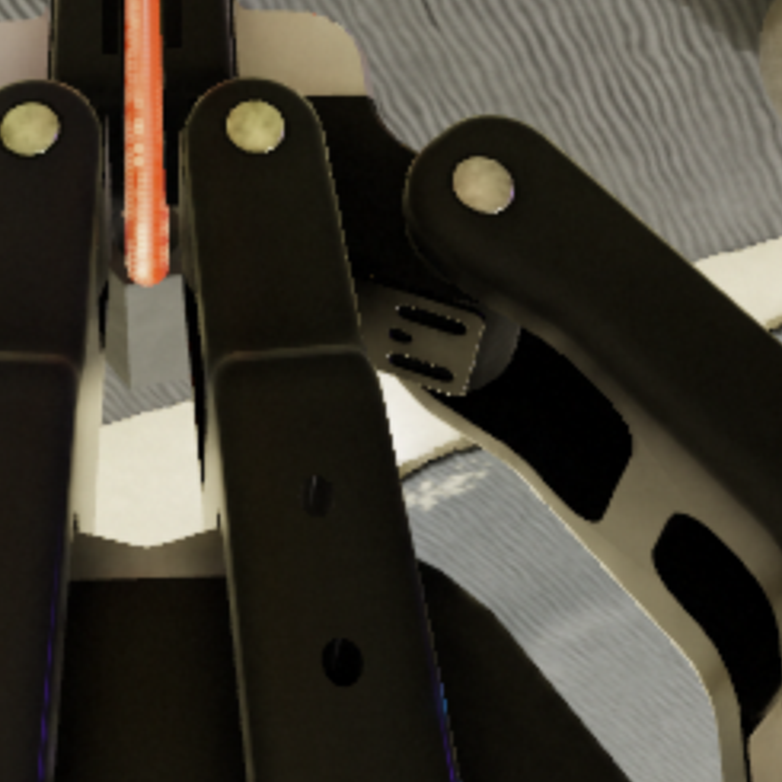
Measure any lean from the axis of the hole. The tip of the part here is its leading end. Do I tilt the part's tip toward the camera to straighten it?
Yes.

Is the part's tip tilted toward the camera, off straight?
No.

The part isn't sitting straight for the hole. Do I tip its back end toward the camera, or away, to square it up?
Away

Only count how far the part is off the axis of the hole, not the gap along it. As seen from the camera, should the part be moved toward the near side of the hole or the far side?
far
